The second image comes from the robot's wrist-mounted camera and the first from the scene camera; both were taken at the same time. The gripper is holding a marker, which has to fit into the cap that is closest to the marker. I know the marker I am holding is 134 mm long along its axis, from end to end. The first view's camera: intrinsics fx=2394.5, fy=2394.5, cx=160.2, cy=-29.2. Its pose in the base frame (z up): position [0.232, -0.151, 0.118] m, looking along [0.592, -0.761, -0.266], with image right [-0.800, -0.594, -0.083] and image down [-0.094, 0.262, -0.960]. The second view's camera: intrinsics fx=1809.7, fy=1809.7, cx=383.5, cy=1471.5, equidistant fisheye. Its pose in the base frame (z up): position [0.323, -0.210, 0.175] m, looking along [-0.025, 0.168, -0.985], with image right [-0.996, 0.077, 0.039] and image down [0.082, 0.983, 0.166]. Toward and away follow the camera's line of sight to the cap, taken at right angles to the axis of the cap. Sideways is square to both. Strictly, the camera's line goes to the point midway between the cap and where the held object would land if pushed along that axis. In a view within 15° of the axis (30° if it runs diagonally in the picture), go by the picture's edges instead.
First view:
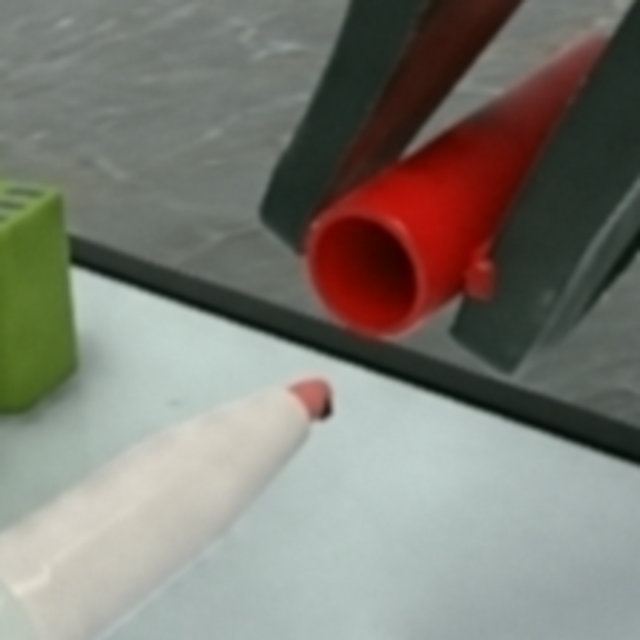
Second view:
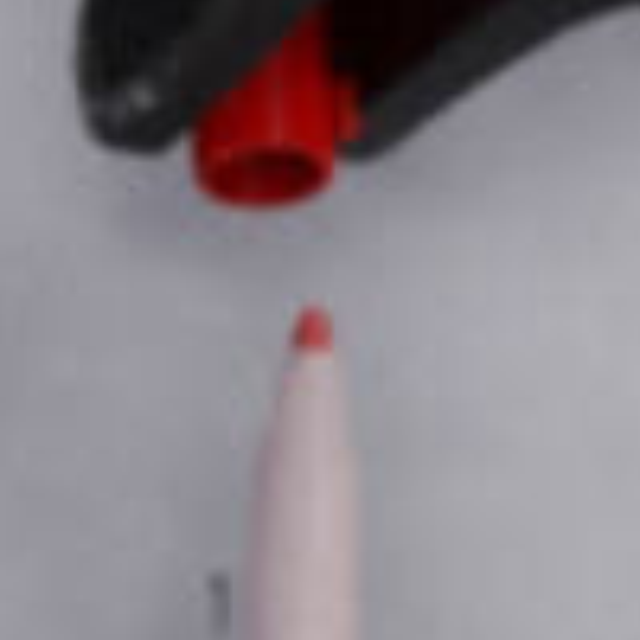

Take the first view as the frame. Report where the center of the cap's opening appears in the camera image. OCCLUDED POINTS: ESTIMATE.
(365,272)
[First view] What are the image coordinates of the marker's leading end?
(327,387)
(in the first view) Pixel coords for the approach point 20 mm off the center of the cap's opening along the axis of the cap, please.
(205,385)
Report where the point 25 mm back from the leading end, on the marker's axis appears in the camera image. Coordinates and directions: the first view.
(77,569)
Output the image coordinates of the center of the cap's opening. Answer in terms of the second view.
(265,176)
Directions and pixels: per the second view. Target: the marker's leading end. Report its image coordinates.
(314,309)
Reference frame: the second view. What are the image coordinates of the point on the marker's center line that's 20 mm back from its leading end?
(304,551)
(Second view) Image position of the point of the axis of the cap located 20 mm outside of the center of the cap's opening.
(282,404)
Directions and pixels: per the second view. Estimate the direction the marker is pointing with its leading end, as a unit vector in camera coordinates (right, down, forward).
[0.03, -0.97, -0.25]
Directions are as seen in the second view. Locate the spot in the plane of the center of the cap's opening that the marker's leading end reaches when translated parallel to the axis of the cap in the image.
(305,198)
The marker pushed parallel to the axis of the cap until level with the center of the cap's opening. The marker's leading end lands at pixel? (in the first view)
(404,329)
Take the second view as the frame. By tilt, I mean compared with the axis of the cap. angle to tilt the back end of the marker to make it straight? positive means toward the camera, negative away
+4.0°
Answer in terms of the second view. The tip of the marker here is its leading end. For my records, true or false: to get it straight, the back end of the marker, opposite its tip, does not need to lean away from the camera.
True
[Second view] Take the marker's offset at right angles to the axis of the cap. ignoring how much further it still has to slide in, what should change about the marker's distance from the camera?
make it closer
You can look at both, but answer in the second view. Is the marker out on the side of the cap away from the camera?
Yes
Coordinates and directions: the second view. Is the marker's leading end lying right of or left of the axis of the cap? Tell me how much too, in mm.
Right, 2.9 mm
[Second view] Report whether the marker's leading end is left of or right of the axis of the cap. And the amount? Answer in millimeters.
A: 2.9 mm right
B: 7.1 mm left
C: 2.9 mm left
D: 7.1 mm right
A
